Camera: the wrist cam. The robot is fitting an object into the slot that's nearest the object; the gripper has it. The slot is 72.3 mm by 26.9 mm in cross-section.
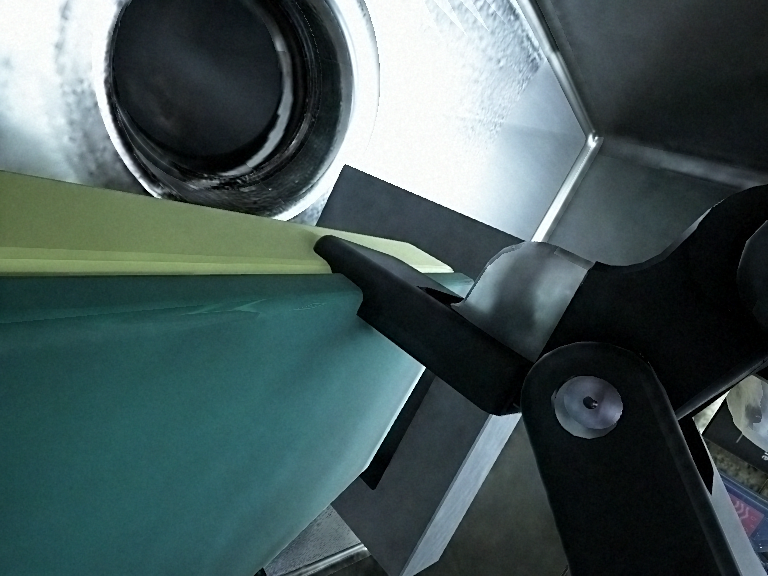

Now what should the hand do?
Tilt the object's back end 12° toward the top of the picture and 15° further from the camera, pivoting on its leading end. Roll it 3° anticlockwise, as seen from its back end. Shift the object 9 mm toward the bottom of the picture and 10 mm further from the camera. Then push it straight in.

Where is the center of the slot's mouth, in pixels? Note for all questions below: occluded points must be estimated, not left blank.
[393, 384]

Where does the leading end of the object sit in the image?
[387, 356]

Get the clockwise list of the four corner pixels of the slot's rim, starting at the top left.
[411, 280], [468, 314], [373, 492], [329, 443]

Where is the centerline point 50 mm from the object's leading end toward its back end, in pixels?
[302, 396]

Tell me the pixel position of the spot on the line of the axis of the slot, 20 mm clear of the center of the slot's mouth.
[357, 384]

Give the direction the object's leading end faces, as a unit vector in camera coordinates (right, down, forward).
[0.38, -0.03, 0.93]

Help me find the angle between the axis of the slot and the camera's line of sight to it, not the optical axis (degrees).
36°

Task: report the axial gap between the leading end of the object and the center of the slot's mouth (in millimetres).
18 mm

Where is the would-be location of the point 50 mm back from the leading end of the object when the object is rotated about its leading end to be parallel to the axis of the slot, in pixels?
[261, 346]
